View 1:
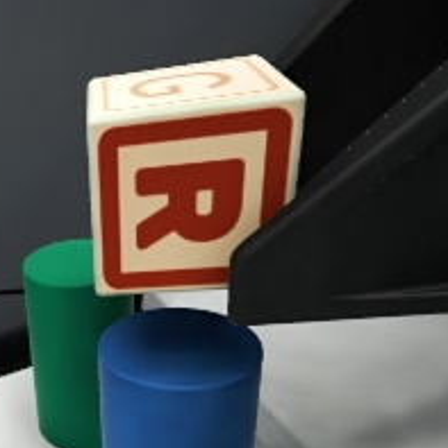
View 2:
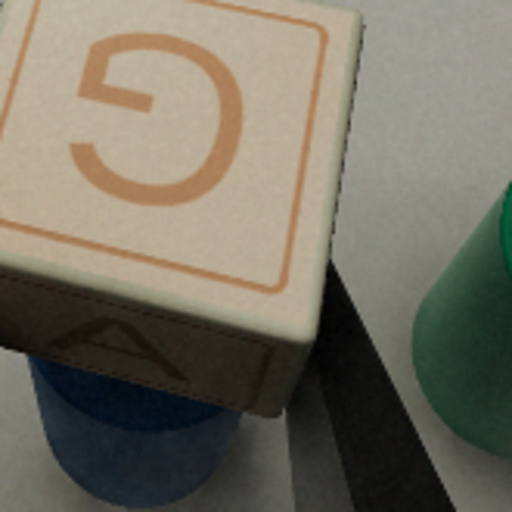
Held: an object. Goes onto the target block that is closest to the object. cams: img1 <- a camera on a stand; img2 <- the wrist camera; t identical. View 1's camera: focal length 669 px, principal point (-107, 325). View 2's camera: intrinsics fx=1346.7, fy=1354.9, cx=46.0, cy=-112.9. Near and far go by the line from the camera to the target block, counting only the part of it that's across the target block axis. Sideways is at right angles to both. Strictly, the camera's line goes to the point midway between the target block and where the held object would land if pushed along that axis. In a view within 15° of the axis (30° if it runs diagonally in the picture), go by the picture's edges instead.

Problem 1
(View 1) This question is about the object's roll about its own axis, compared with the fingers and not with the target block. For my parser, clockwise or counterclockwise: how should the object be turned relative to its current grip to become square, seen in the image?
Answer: counterclockwise
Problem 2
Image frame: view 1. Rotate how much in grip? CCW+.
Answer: +12°
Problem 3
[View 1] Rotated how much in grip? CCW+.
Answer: -12°
